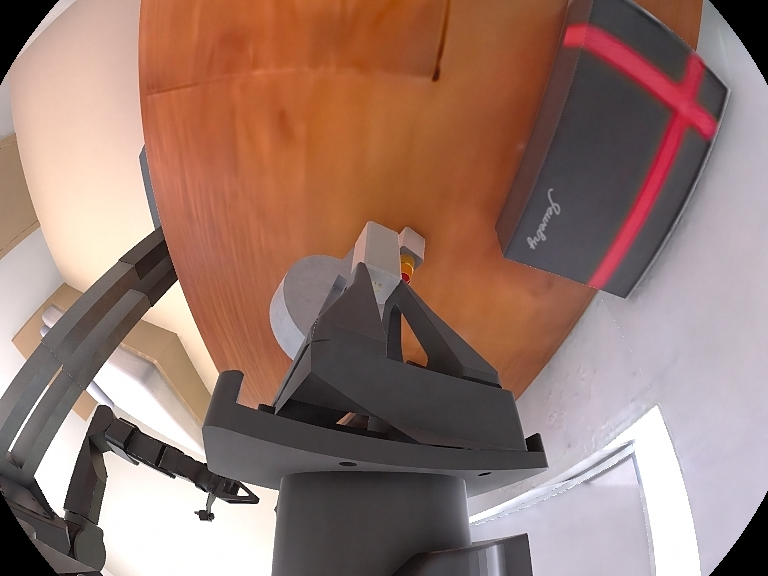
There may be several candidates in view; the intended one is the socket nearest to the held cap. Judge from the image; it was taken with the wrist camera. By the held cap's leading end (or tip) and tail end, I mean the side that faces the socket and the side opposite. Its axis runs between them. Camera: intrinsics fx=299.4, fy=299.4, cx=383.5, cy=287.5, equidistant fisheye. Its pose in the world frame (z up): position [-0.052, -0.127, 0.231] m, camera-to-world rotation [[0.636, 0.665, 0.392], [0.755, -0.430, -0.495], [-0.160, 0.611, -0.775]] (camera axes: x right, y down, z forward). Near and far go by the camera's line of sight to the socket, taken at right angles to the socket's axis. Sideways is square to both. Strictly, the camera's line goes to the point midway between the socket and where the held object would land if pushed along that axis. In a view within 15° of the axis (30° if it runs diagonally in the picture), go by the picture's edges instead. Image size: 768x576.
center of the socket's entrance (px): (343, 302)
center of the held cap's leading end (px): (367, 273)
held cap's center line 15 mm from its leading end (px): (379, 255)
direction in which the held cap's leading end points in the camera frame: [-0.47, 0.66, 0.59]
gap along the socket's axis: 35.5 mm
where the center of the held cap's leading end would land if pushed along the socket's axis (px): (338, 306)
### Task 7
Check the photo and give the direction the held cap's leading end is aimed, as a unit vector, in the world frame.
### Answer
[0.37, -0.93, 0.02]
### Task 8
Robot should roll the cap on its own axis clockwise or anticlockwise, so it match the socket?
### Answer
clockwise
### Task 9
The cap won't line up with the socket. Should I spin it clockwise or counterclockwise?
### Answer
Spin it 10° clockwise.
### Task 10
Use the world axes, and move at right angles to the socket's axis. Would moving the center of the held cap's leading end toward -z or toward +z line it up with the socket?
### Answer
-z
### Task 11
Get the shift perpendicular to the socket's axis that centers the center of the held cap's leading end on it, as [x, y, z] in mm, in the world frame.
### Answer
[2.0, 0.5, -5.6]
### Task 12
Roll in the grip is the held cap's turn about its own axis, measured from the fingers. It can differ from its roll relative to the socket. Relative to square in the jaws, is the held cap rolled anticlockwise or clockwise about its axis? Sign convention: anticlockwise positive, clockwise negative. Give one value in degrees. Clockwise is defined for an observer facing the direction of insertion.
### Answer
0
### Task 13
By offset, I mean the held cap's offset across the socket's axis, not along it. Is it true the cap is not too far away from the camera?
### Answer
Yes
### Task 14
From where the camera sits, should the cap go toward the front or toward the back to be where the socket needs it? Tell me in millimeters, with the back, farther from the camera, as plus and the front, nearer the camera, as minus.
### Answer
+5.9 mm
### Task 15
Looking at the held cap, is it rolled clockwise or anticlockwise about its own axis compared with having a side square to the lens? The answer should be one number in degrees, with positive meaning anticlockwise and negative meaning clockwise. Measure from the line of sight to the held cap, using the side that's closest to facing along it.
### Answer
18
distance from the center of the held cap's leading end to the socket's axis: 5.9 mm
